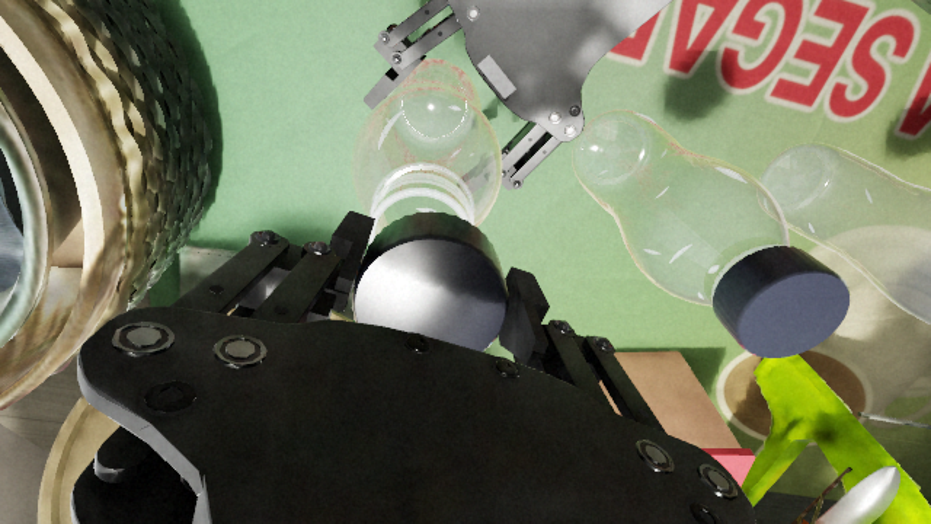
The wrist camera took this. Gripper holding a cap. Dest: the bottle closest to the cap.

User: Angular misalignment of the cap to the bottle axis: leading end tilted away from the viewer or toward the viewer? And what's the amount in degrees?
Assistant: away, 5 degrees

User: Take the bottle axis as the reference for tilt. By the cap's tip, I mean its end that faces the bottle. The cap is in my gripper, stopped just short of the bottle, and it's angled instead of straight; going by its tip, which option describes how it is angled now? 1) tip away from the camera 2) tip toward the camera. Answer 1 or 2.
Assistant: 1

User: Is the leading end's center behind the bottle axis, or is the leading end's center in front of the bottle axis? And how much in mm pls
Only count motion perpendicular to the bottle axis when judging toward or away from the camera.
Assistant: behind, 3.6 mm

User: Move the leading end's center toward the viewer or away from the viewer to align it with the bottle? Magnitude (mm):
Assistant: toward, 3.6 mm
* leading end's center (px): [431, 277]
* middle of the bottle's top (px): [420, 239]
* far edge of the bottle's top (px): [417, 283]
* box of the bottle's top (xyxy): [367, 189, 473, 283]
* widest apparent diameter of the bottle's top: 106 px
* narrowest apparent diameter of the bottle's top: 93 px
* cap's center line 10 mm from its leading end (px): [431, 294]
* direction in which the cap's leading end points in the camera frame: [-0.06, -0.42, 0.91]
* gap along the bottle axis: 16.5 mm
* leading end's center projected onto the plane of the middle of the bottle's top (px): [433, 250]
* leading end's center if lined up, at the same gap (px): [418, 265]
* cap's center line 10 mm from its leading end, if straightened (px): [430, 297]
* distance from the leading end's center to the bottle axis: 5.5 mm
